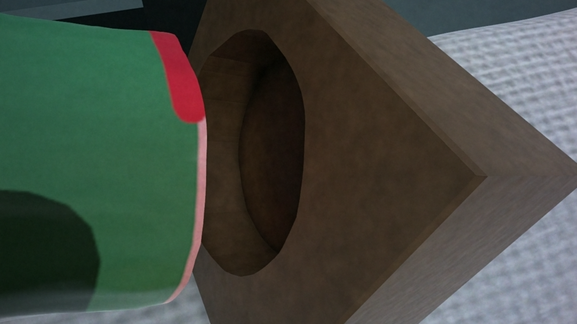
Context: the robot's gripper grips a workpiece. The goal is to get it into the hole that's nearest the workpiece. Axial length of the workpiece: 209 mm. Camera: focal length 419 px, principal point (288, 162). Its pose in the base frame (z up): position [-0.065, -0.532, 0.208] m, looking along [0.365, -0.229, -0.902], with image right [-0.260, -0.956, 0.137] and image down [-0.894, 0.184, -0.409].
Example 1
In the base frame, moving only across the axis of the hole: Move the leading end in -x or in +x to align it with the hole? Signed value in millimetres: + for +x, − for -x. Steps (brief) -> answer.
Move down in the image ≈ -4.8 mm, along [-0.89, 0.20, -0.41]
Move away from the camera ≈ -0.5 mm, along [0.46, 0.39, -0.80]
x: -4.8 × -0.89 + -0.5 × 0.46 = 4.0 mm
=> 4.0
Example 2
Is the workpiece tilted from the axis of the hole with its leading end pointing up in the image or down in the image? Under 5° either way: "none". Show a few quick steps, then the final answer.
Leading end at (156, 167)
30 mm back along its center line: (29, 167)
If it were straight, that would be at (30, 166)
The difference has a component of 1.5 px down in the image
At about 4.25 px/mm, that's 1.5 / 4.25 = 0.4 mm
Its tail end leans asin(0.4 / 30) = 1° that way, so its leading end points up in the image
=> none
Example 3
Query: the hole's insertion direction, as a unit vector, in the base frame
[0.00, -0.90, -0.44]
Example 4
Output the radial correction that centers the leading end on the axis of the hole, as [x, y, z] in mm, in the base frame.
[4.1, -1.2, 2.4]
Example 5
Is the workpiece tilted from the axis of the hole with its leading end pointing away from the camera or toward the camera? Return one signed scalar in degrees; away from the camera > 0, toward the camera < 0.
-1
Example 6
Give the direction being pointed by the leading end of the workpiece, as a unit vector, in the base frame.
[0.00, -0.91, -0.42]
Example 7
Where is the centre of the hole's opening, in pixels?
(230, 152)
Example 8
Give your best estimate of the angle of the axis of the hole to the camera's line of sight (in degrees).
61°
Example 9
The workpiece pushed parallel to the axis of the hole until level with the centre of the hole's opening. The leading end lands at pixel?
(229, 167)
